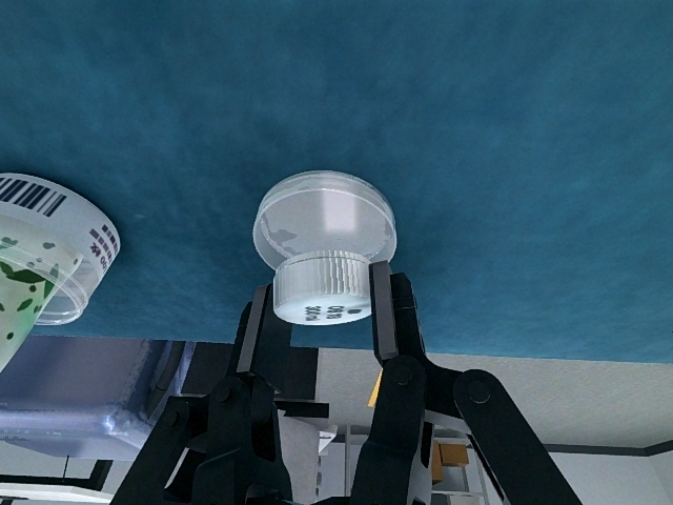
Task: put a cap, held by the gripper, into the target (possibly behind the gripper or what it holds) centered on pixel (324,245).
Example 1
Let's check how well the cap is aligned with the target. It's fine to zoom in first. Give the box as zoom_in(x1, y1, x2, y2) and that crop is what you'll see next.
zoom_in(210, 140, 430, 360)
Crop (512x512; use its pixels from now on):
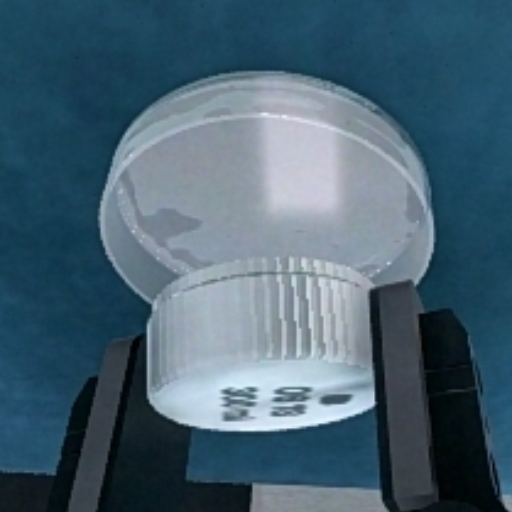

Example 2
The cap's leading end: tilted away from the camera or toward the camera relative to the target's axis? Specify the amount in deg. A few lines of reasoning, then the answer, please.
Leading end at [266, 305]
10 mm back along its center line: [270, 359]
If it were straight, that would be at [262, 353]
The difference has a component of 8.1 px away from the camera
At about 3.33 px/mm, that's 8.1 / 3.33 = 2.4 mm
Its tail end leans asin(2.4 / 10) = 14° that way, so its leading end points toward the camera
Final answer: Toward, 14 deg

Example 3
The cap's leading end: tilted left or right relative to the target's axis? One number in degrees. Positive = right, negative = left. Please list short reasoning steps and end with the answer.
Leading end at [266, 305]
10 mm back along its center line: [270, 359]
If it were straight, that would be at [262, 353]
The difference has a component of 7.7 px right
At about 5.96 px/mm, that's 7.7 / 5.96 = 1.3 mm
Its tail end leans asin(1.3 / 10) = 7° that way, so its leading end points left
Final answer: -7

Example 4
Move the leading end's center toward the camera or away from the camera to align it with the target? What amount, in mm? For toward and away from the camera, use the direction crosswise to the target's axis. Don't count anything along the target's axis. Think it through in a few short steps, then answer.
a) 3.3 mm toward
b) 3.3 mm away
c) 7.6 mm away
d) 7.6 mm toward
Leading end at [266, 305], target at [266, 245]
Gap along the axis ≈ 11.0 mm
Pushed straight in, it lands at [270, 258]
Its miss has a component of 12.1 px away from the camera
Scale that way ≈ 3.62 px/mm
Offset = 12.1 / 3.62 = 3.3 mm
Final answer: a
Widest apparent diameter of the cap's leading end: 225 px
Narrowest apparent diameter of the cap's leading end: 88 px
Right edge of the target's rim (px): [426, 258]
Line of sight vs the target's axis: 48 deg
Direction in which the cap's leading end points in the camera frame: [-0.07, -0.90, 0.44]
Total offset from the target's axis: 3.5 mm
